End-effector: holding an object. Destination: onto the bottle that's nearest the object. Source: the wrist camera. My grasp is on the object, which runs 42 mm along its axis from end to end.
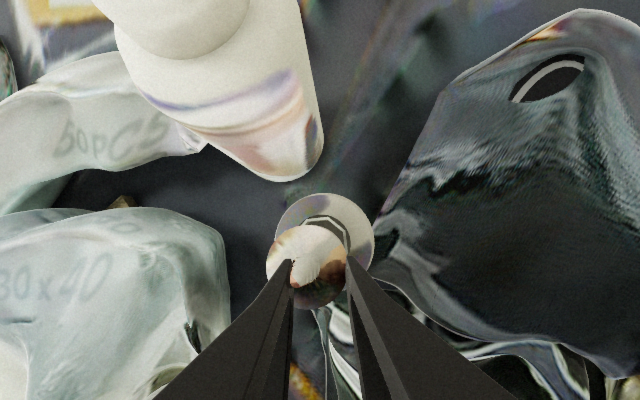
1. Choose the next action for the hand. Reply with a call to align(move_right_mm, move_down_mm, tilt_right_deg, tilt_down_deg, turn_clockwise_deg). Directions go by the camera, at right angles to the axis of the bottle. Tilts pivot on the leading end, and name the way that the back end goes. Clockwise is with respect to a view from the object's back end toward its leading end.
align(3.9, -8.0, 0, -2, 0)
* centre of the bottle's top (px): [319, 244]
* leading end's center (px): [309, 262]
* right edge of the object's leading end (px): [347, 262]
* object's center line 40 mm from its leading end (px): [297, 280]
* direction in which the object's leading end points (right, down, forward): [0.07, 0.09, 0.99]
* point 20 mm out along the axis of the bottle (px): [316, 247]
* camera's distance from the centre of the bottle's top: 14.2 cm
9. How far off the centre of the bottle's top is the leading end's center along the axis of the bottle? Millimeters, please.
Hard to tell when looking along the axis: roughly 5 to 21 mm. A look from the side would settle it.
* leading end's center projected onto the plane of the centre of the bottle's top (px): [312, 259]
